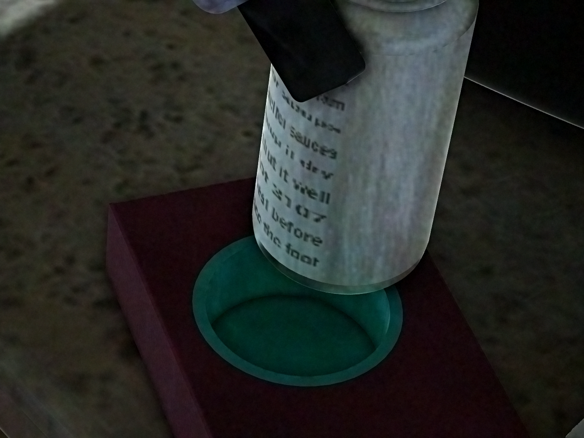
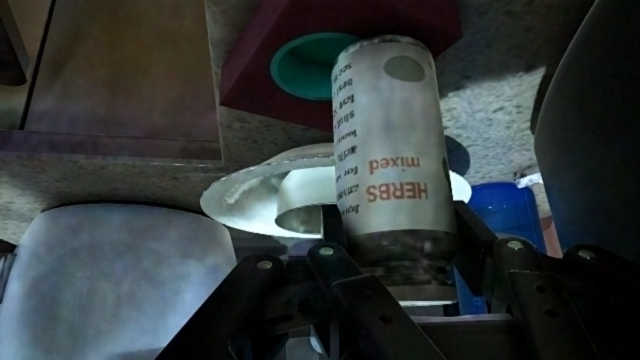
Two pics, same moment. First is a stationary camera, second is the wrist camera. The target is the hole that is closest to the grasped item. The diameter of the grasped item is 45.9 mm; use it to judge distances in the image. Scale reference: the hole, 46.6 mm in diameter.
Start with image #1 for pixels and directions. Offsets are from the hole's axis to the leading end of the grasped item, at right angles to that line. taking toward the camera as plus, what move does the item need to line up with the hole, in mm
+24.7 mm
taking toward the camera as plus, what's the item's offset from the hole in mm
-24.7 mm
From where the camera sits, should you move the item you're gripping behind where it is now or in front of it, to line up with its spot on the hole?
In front
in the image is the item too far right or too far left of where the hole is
too far right
